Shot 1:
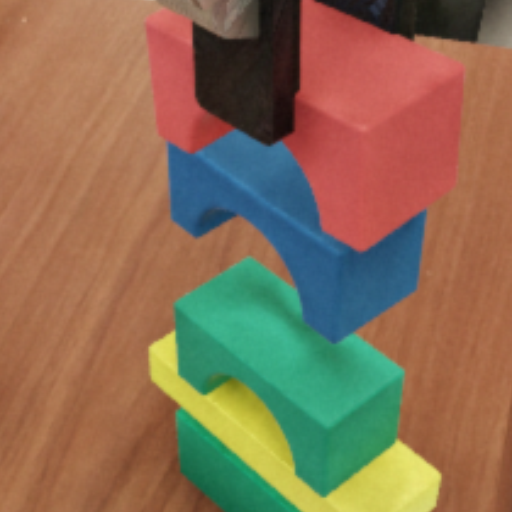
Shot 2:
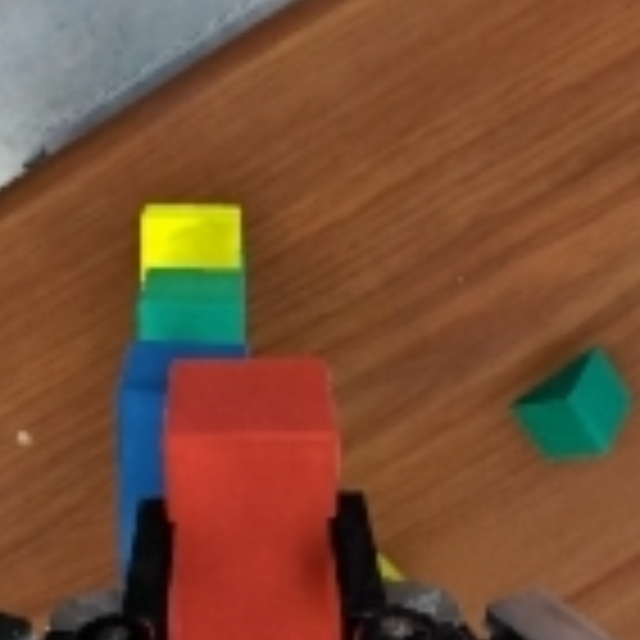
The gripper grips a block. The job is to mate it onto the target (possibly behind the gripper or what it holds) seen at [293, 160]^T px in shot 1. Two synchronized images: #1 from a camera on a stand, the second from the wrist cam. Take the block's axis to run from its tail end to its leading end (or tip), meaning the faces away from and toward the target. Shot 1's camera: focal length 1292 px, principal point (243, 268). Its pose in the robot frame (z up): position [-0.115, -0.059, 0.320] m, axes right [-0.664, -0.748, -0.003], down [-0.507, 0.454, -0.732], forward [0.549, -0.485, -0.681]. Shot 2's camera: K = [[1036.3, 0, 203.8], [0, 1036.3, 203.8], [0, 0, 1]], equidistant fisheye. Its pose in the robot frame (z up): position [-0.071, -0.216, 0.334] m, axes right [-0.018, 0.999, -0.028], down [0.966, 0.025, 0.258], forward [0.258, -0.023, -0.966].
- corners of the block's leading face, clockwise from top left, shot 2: (170, 356), (325, 353), (319, 597), (184, 600)
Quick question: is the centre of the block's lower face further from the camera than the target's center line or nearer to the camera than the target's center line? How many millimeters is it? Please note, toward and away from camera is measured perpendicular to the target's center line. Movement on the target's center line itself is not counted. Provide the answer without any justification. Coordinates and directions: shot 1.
nearer, 22.7 mm
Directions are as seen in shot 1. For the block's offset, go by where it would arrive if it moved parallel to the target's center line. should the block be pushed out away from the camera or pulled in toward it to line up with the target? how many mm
pushed out away from the camera, 22.7 mm
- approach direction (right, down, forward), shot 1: [0.00, 0.73, 0.68]
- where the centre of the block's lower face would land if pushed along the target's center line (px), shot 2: (249, 446)
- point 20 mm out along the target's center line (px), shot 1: (295, 89)
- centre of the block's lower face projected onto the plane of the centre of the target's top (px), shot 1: (299, 224)
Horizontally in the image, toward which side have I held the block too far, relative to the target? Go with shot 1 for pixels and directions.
The right.
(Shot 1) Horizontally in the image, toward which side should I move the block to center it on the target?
The left.
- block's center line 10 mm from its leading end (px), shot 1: (300, 121)
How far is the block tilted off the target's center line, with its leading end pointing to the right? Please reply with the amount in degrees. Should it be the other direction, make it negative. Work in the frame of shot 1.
2
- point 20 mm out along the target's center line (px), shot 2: (177, 561)
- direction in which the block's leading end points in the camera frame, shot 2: [0.03, -0.32, 0.95]
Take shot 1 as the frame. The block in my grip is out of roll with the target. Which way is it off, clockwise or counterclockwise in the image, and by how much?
Counterclockwise, by 3°.
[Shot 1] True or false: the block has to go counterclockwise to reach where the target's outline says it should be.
False.
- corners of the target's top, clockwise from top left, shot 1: (162, 127), (252, 80), (432, 196), (340, 253)
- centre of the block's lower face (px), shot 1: (301, 161)
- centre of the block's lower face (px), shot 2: (250, 487)
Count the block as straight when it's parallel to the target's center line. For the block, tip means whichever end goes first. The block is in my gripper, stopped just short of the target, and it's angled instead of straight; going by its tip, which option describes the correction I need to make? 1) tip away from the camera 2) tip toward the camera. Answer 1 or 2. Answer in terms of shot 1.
1
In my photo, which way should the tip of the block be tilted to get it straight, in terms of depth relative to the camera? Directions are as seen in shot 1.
Away from the camera
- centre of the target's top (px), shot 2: (181, 512)
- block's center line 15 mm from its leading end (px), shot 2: (251, 530)
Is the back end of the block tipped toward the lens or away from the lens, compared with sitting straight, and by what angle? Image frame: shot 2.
Away from the lens, 3°
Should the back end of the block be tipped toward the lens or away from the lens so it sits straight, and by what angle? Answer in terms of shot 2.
Toward the lens, 3°
